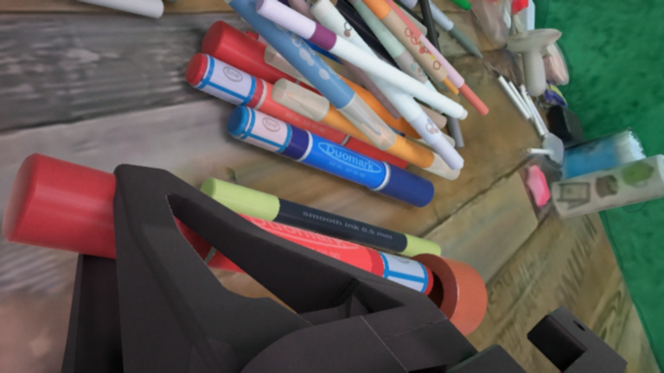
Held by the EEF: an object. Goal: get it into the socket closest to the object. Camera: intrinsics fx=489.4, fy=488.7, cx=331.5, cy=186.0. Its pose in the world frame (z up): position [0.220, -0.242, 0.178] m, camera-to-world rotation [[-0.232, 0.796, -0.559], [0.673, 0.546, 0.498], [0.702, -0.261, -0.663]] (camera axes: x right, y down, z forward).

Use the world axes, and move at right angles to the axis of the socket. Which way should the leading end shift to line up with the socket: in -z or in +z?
-z
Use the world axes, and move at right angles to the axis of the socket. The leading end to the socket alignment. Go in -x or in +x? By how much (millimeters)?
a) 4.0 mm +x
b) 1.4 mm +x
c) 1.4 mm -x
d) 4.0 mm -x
a
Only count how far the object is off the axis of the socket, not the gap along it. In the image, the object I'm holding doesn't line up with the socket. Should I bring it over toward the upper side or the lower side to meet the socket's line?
lower
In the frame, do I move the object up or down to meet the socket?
down
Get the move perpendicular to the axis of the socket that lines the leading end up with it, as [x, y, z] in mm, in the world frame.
[4.0, 1.5, -1.3]
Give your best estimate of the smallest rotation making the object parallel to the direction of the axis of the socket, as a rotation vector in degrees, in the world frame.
[0, 0, 1]
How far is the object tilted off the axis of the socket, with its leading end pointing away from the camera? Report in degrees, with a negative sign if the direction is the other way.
0
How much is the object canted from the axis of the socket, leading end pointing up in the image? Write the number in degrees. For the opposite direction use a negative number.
-1
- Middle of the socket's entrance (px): (422, 293)
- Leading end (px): (420, 281)
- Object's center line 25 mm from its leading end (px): (380, 273)
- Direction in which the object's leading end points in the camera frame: [0.71, 0.25, 0.65]
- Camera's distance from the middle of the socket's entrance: 21.0 cm
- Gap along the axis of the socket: 2.8 mm
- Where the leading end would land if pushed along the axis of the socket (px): (424, 282)
